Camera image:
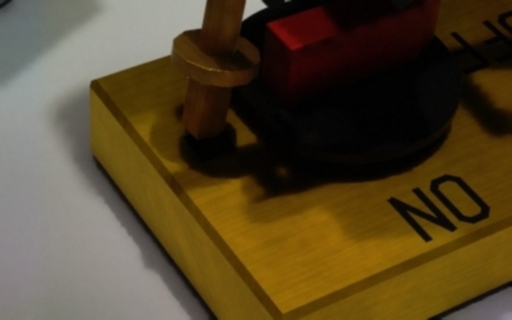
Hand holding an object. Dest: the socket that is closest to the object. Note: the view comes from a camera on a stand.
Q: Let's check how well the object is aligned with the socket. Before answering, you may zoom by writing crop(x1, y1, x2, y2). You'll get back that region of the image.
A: crop(100, 20, 290, 210)
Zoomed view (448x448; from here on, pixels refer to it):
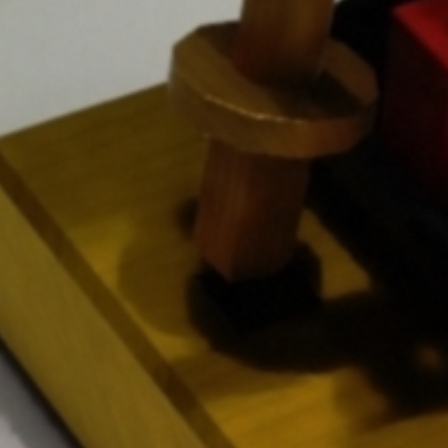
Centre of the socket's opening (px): [258, 290]
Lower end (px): [239, 264]
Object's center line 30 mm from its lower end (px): [280, 46]
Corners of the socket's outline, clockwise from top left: [199, 277], [274, 250], [319, 303], [243, 331]
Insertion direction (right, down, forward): [-0.07, 0.73, 0.68]
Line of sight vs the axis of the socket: 47°
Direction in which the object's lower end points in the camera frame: [-0.18, 0.83, 0.52]
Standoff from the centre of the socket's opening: 0.4 cm
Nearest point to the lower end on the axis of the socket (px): [260, 264]
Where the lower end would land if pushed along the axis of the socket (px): [237, 291]

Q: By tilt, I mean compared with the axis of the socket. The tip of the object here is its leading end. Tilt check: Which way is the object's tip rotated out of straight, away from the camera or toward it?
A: The tip is rotated 11° toward the camera.

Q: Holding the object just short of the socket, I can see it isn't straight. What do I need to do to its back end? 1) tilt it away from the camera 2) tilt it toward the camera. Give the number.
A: 2

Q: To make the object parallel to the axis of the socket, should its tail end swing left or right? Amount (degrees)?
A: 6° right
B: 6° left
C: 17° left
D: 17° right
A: B
